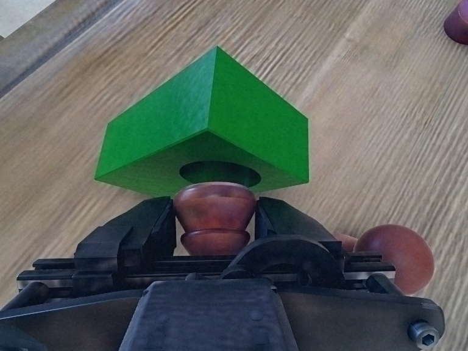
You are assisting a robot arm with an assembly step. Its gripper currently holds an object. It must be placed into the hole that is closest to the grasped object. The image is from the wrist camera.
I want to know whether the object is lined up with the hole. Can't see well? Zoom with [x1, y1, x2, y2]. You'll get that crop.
[130, 90, 300, 260]
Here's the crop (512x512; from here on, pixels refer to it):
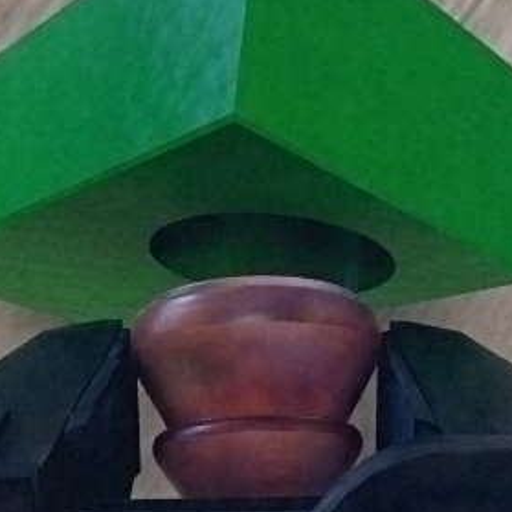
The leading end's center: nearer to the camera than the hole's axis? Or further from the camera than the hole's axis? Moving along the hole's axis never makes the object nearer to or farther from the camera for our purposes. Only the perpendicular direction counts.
Nearer
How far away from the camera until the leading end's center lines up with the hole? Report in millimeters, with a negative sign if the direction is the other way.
7
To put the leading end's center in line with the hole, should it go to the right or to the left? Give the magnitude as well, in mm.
2 mm right
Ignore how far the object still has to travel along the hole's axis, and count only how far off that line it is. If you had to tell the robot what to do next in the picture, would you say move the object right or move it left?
I'd say move it right.
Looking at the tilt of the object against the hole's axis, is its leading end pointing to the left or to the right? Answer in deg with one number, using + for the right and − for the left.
-7
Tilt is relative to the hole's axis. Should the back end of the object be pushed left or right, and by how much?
Left, 7°
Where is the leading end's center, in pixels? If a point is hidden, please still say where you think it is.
(255, 307)
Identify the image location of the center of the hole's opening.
(272, 261)
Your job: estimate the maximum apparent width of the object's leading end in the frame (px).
214
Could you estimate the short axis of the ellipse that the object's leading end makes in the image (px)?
59
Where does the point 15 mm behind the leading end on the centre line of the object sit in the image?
(257, 415)
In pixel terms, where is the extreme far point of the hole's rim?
(268, 297)
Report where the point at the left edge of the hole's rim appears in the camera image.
(149, 249)
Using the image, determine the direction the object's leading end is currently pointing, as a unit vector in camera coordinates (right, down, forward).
[-0.04, -0.94, 0.33]
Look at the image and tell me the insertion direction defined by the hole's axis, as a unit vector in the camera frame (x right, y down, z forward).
[0.07, -0.94, 0.34]
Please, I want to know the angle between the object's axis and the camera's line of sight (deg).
74
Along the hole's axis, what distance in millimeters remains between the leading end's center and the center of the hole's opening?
10 mm
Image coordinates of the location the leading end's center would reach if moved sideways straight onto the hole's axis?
(266, 323)
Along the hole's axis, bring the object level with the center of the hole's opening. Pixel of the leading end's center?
(262, 243)
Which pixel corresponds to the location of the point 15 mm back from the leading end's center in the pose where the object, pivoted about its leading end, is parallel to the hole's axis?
(245, 414)
